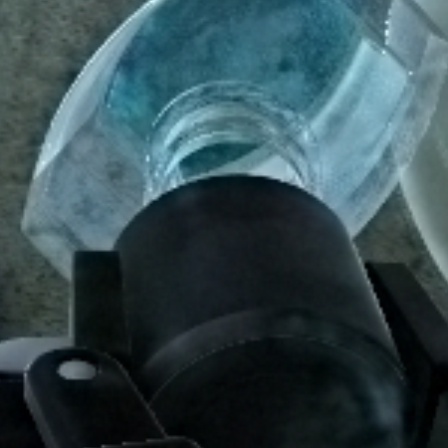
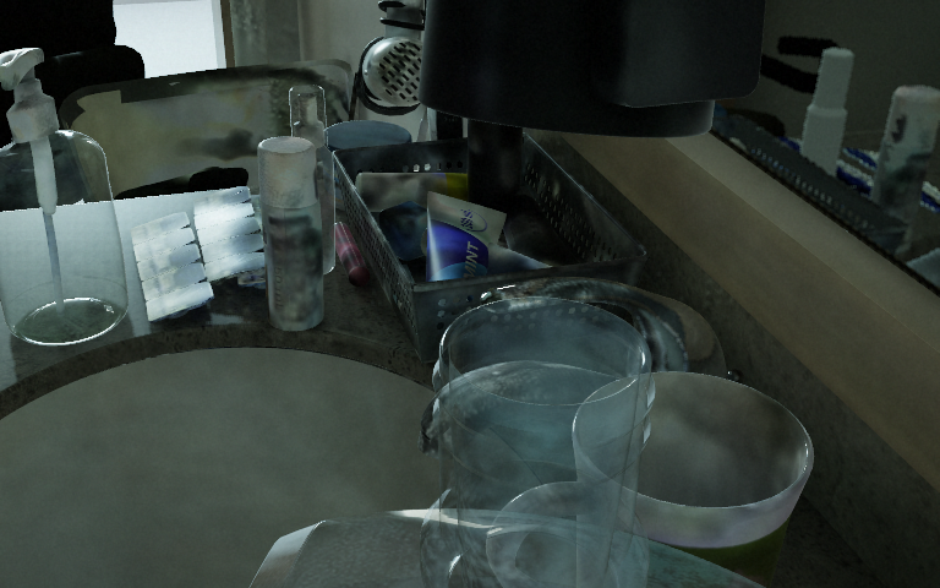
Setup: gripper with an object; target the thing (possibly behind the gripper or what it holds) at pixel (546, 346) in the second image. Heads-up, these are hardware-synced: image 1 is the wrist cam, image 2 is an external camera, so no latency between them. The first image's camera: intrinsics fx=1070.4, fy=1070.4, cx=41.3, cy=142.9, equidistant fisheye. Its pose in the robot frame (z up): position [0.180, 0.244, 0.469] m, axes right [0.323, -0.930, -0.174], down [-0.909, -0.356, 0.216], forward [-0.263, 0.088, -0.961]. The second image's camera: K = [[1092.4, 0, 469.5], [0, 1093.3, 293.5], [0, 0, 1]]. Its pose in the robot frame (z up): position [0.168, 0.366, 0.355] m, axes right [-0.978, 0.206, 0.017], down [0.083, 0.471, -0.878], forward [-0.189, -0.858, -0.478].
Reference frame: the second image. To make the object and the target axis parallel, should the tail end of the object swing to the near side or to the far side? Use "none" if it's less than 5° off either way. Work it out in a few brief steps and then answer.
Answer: If it were straight, the object would be seen about 71° from end-on
It's seen about 83° from end-on
Its tail end leans 83 - 71 = 12° to the far side, so its leading end points to the near side
=> near side

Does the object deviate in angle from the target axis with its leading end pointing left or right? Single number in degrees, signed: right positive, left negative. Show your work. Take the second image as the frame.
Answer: Leading end at (560, 115)
10 mm back along its center line: (568, 44)
If it were straight, that would be at (564, 46)
The difference has a component of 3.8 px right
At about 7.12 px/mm, that's 3.8 / 7.12 = 0.5 mm
Its tail end leans asin(0.5 / 10) = 3° that way, so its leading end points left
=> -3

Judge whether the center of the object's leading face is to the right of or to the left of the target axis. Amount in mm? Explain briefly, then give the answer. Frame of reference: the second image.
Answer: Leading end at (560, 115), target at (546, 346)
Gap along the axis ≈ 39.0 mm
Pushed straight on, it lands at (546, 346)
Its miss has a component of 0.6 px right
Scale that way ≈ 6.21 px/mm
Offset = 0.6 / 6.21 = 0.1 mm
=> 0.1 mm right

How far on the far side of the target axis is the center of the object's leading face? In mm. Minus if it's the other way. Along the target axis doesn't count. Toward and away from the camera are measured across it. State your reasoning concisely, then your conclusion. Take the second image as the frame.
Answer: The second image: leading end at (560, 115), target at (546, 346)
The first image: leading end at (232, 287), target at (232, 218)
Let g be the gap along the axis, d the offset away from the second image's camera, and s the offset to the right in the second image
s ≈ 0.1 mm
In the second image it looks 33.5 mm out along the axis: 0.86 g + 0.52 d = 33.5
In the first image it looks 0.1 mm across the axis (right is positive): 0.78 d - 0.62 s = 0.1
Solving: g = 38.8 mm, d = 0.2 mm
=> 0.2
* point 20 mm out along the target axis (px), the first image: (232, 250)
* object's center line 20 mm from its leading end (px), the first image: (248, 354)
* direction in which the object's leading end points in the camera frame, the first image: [0.03, -0.38, 0.92]
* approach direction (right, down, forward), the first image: [0.17, -0.22, 0.96]
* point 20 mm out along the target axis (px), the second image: (552, 234)
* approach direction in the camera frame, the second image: [-0.02, 0.88, 0.48]
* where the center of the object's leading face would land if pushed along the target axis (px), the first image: (233, 219)
